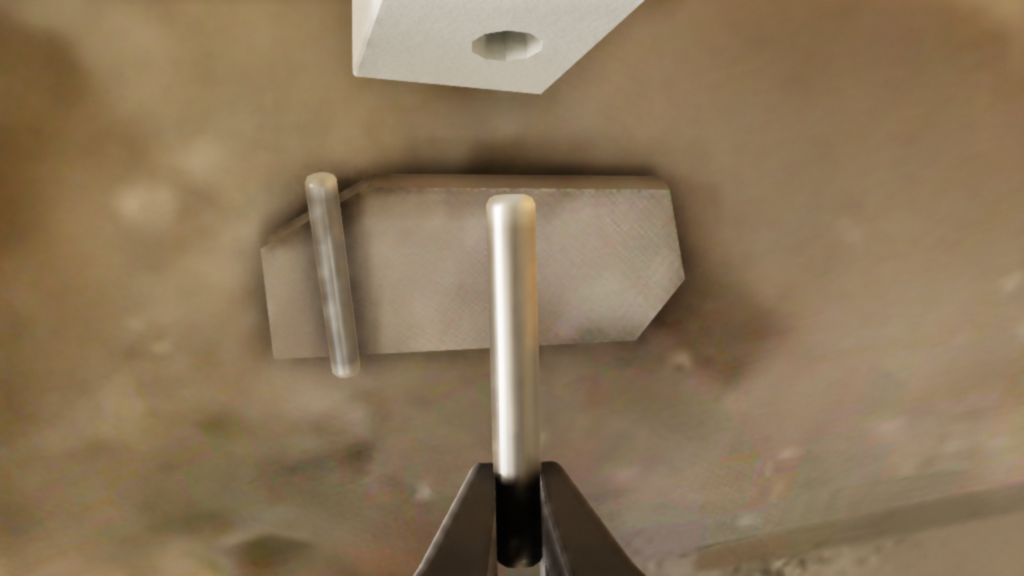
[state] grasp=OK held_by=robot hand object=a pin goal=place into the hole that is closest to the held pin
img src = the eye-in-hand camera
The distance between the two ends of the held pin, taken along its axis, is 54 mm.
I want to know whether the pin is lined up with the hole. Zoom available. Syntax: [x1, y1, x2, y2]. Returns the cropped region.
[190, 0, 760, 570]
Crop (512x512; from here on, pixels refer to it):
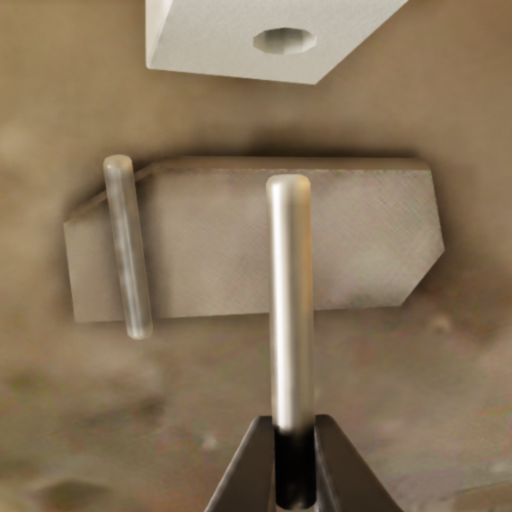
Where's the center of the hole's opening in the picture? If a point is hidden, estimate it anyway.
(284, 41)
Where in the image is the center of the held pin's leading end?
(287, 175)
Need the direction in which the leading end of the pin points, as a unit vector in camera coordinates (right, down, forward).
[-0.02, -1.00, -0.06]
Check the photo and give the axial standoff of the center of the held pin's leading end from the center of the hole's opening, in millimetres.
22.8 mm
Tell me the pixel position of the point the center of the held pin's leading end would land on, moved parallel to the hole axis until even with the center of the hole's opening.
(284, 37)
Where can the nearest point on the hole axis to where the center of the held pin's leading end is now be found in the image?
(287, 177)
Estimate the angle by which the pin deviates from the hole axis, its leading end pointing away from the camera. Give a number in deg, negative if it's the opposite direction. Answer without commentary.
-8
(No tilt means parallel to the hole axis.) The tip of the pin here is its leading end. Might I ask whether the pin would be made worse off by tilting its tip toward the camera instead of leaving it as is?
Yes
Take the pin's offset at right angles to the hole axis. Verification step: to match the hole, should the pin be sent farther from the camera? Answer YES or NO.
YES
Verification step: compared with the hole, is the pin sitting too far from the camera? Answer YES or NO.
NO
